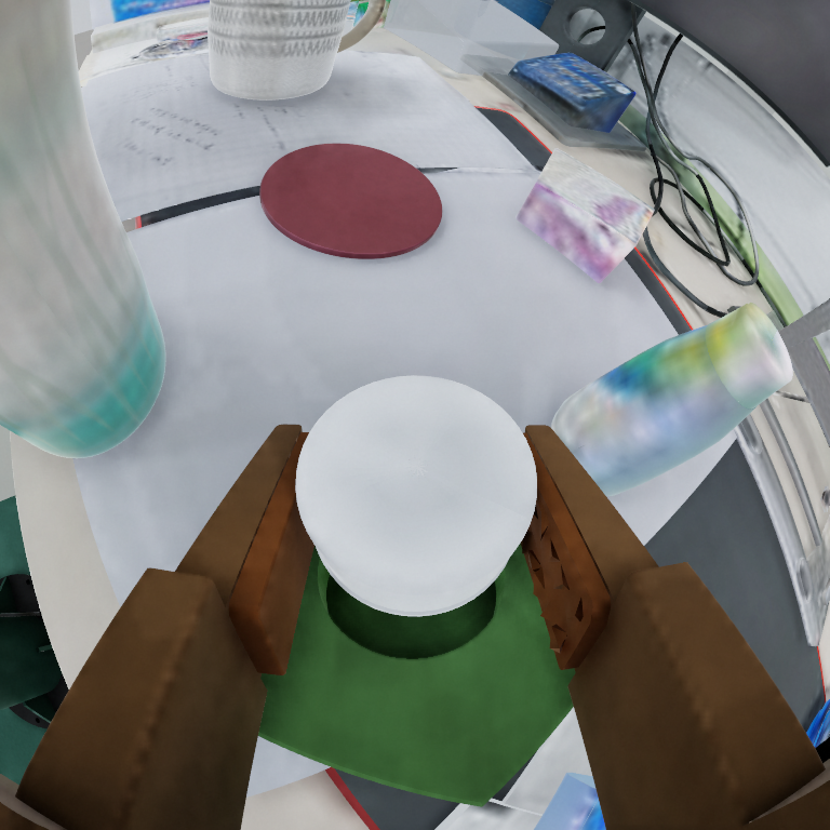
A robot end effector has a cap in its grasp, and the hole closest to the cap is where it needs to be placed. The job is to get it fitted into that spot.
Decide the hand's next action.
Swing the cap's rear end 14° further from the camera, pivoting on its leading end. Then push it straight in.
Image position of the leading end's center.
(414, 516)
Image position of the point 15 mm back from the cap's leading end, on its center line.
(417, 470)
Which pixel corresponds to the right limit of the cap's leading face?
(514, 515)
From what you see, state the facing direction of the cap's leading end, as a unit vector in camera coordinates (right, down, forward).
[-0.02, 0.57, 0.82]
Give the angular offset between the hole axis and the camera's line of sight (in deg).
27°
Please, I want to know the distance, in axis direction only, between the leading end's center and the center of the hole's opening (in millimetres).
16.3 mm
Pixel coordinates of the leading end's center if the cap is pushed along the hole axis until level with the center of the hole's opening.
(414, 565)
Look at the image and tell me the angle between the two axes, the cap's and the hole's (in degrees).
14°
